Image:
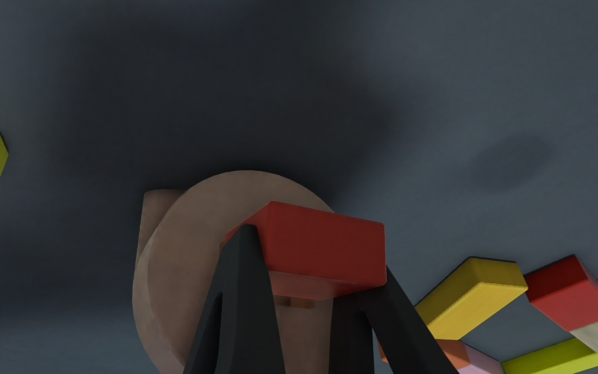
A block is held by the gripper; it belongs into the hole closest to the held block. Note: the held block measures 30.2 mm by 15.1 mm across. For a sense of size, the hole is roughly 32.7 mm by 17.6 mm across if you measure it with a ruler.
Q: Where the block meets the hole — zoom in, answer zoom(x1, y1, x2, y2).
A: zoom(120, 134, 360, 374)
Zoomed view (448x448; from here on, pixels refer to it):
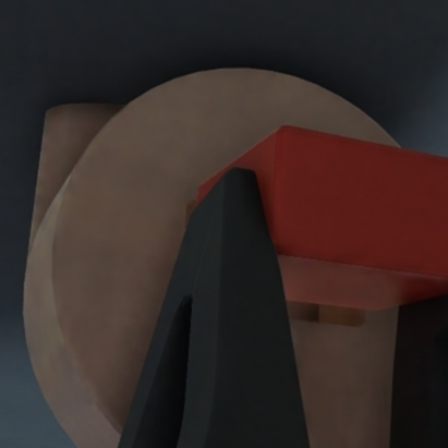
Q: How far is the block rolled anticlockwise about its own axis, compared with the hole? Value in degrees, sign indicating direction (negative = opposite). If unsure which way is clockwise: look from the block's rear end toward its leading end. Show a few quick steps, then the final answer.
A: Across its leading end, its midline runs from [287, 301] to [293, 198]
Matched to the hole, that would run from [286, 301] to [294, 198]
So it's rolled about 1° anticlockwise
So: 1
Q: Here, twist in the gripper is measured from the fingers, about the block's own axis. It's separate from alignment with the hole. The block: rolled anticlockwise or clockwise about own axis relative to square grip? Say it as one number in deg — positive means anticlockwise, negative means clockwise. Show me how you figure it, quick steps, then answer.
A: Across its leading end, its midline runs from [287, 301] to [293, 198]
Square in the fingers, that would run from [287, 301] to [293, 198]
So it's rolled about 0°
So: 0
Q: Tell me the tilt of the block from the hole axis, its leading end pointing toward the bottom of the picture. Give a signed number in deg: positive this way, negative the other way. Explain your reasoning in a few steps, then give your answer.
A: Leading end at [290, 249]
30 mm back along its center line: [394, 204]
If it were straight, that would be at [394, 179]
The difference has a component of 24.6 px toward the bottom of the picture
At about 7.93 px/mm, that's 24.6 / 7.93 = 3.1 mm
Its rear end leans asin(3.1 / 30) = 6° that way, so its leading end points toward the top of the picture
So: -6
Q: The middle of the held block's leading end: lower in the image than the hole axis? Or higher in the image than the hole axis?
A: Lower
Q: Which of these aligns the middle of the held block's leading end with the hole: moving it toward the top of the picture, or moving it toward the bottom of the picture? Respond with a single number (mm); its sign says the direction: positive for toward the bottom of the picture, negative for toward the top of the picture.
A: -3.4
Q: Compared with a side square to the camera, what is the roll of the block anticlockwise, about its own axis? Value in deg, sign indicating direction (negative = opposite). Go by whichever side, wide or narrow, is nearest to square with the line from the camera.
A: -28
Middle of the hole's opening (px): [277, 263]
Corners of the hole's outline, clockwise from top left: [187, 197], [364, 228], [365, 328], [178, 304]
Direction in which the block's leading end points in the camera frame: [-0.45, 0.31, 0.84]
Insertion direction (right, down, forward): [-0.45, 0.41, 0.79]
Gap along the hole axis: 17.8 mm
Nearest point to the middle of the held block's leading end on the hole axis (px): [325, 232]
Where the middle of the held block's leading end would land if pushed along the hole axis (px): [244, 279]
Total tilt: 6°
